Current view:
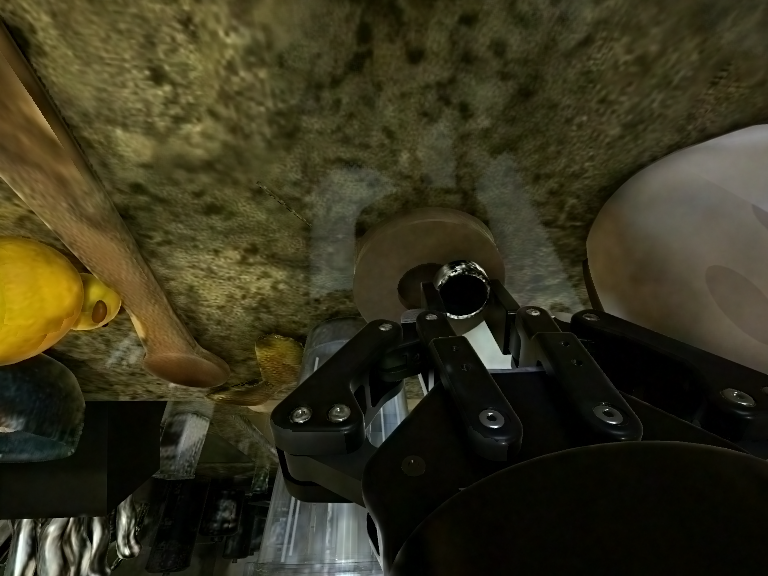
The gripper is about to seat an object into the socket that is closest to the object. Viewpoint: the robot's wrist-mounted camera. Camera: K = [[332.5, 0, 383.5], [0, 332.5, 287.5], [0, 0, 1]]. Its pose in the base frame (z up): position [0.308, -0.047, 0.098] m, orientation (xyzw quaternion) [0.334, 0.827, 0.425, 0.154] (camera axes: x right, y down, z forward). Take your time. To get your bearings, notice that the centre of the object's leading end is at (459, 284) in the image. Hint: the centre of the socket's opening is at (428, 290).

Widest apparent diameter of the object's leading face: 56 px
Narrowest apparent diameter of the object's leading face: 46 px
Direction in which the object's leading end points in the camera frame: [0.01, -0.53, 0.85]
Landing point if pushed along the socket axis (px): (458, 281)

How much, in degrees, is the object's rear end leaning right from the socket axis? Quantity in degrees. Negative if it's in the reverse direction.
0

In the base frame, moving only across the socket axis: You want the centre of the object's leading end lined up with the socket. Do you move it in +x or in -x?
+x

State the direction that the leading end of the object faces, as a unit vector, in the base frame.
[0.22, 0.29, -0.93]

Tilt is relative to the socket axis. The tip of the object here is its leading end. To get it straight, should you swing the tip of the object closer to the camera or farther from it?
closer

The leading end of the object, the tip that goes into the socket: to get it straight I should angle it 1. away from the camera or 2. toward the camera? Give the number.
2

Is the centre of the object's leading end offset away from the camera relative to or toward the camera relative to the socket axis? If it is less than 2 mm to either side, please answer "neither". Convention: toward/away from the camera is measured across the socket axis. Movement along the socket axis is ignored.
neither
